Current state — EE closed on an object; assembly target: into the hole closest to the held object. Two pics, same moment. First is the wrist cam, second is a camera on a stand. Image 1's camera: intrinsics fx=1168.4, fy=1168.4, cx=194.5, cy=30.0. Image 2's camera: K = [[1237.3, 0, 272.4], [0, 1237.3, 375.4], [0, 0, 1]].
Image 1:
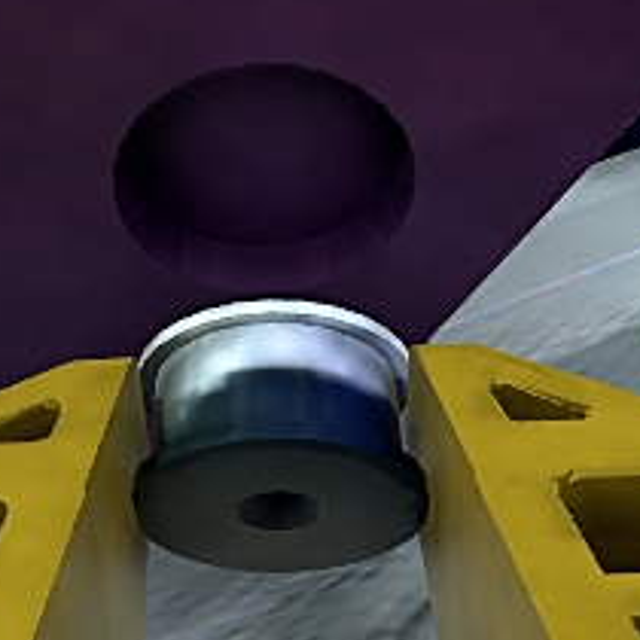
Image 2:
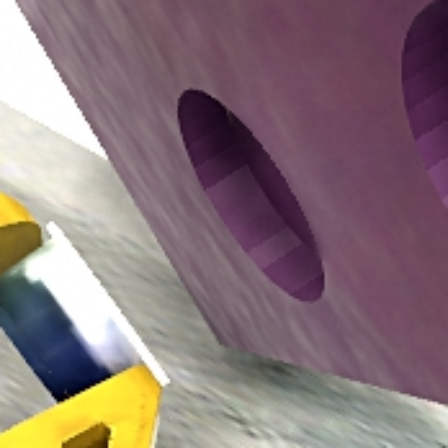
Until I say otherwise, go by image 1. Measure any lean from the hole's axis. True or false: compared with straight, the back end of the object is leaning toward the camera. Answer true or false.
false

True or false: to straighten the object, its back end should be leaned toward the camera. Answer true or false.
true

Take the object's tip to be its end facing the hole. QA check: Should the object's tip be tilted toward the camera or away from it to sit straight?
The tip should be tilted 9° away from the camera.

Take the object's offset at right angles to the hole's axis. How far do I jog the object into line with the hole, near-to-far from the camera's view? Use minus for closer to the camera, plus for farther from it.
-3.5 mm
